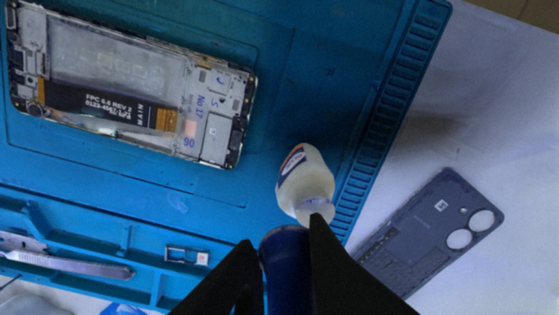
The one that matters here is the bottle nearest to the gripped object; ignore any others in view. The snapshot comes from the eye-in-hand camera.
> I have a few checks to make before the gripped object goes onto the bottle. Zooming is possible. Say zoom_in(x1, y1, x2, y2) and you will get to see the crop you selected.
zoom_in(180, 125, 370, 315)
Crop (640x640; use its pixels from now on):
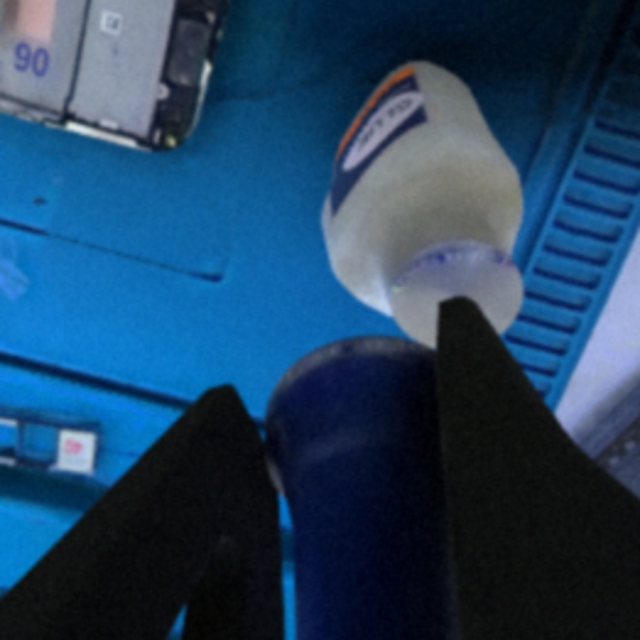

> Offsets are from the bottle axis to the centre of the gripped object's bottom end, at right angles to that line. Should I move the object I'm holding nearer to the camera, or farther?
I should move it nearer.

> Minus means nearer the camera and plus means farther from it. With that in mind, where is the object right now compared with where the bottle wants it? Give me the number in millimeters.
+1 mm

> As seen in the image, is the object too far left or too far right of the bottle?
Too far left
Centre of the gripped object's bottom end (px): (370, 415)
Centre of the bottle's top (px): (456, 298)
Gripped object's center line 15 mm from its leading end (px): (376, 527)
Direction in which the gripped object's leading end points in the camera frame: [0.01, -0.29, 0.96]
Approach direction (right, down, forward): [0.02, -0.30, 0.95]
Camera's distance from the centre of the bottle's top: 10.6 cm
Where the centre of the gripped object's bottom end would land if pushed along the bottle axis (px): (367, 313)
